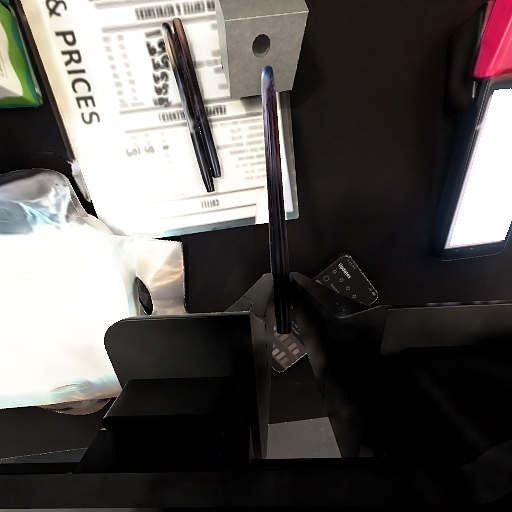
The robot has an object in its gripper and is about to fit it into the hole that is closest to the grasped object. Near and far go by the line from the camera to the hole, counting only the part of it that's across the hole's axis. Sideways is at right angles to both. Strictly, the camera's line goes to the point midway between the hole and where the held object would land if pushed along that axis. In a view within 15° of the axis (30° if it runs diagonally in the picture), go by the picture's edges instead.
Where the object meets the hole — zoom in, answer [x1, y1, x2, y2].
[190, 20, 320, 150]
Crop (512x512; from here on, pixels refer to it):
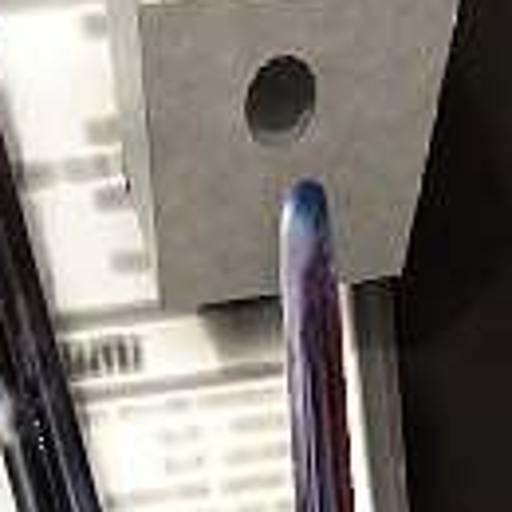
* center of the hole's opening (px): (281, 104)
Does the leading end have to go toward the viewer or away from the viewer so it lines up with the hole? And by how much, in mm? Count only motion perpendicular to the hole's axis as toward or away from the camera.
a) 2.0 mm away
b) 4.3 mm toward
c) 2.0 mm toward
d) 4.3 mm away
c
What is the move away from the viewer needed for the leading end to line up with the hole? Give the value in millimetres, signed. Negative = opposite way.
-2.0
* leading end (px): (305, 202)
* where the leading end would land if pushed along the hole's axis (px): (279, 120)
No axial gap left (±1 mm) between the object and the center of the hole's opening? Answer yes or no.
no
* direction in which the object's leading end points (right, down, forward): [-0.04, -0.99, 0.17]
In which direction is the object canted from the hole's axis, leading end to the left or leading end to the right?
right
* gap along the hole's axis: 18.7 mm
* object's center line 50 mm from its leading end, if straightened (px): (382, 447)
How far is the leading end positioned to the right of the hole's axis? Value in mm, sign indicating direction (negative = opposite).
-1.1
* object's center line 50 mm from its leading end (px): (322, 464)
